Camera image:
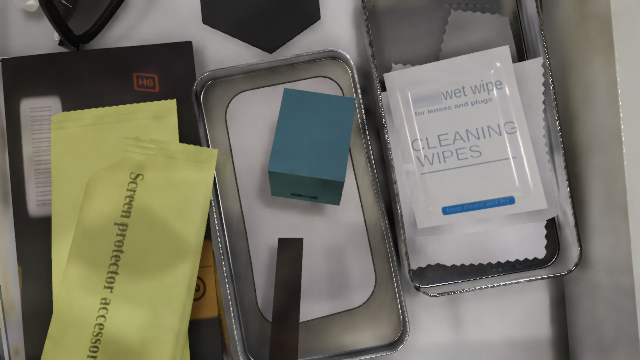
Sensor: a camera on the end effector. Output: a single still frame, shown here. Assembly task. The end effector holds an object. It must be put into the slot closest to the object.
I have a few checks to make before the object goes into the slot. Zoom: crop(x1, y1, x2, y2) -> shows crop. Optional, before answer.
crop(200, 160, 400, 360)
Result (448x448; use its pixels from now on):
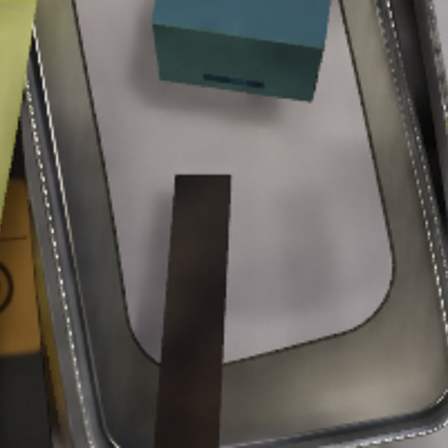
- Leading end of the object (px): (203, 174)
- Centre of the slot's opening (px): (234, 81)
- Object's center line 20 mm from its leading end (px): (197, 282)
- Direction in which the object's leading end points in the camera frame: [0.03, -0.91, 0.40]
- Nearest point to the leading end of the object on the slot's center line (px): (219, 167)
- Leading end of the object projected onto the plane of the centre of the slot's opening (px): (218, 90)
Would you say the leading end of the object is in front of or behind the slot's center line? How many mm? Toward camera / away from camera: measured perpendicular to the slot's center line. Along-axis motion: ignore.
6 mm behind
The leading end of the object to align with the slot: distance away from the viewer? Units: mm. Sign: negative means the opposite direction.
-6
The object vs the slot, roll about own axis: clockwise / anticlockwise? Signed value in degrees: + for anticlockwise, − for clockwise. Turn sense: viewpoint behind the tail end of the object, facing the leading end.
-2.7
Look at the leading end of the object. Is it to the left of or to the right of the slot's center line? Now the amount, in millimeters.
3 mm left
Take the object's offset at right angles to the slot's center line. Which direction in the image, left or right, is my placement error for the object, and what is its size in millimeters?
Left, 3 mm
